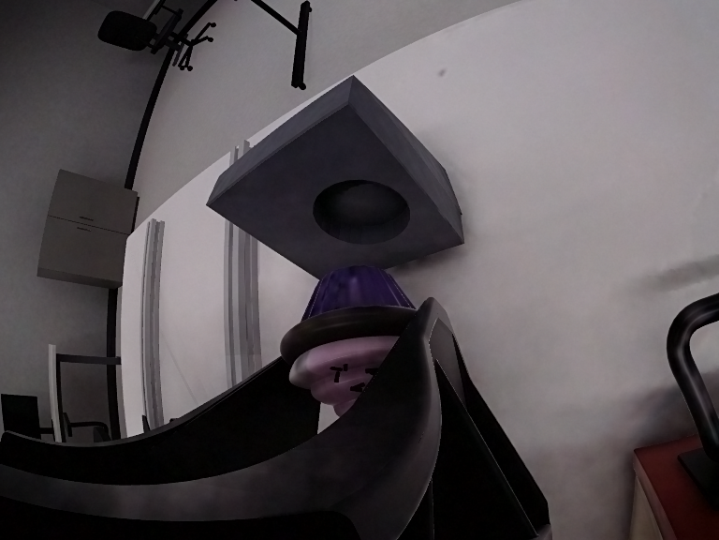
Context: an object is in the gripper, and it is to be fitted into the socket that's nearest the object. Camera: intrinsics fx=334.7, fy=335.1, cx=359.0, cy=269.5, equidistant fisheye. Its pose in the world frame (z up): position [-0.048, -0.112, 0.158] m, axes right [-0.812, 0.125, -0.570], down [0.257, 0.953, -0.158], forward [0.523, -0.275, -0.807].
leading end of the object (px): (354, 284)
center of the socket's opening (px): (361, 215)
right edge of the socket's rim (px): (409, 220)
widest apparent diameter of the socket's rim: 98 px
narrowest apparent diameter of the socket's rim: 64 px
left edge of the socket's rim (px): (312, 211)
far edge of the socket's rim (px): (358, 244)
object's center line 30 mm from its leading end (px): (363, 361)
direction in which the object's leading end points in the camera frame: [-0.11, -0.84, 0.53]
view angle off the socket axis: 49 degrees
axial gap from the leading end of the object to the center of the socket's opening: 31.3 mm
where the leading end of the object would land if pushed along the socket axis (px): (360, 221)
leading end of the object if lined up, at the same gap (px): (355, 279)
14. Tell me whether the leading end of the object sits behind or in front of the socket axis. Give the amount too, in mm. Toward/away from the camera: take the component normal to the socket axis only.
behind, 3.8 mm
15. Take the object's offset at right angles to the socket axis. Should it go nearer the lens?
Yes
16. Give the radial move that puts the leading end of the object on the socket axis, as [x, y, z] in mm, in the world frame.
[-2.6, -0.9, 2.6]
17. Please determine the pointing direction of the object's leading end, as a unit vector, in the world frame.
[0.15, -0.96, -0.23]
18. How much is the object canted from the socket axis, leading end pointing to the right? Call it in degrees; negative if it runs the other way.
-10
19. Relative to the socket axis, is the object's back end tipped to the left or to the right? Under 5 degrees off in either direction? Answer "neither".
right
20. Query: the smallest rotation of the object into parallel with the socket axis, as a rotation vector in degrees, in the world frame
[5, 3, -8]
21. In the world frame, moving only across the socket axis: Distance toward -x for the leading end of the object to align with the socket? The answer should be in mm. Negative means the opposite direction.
+2.6
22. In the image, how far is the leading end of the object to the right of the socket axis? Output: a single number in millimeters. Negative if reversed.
-0.3
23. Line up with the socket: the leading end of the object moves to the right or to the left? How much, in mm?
right, 0.3 mm
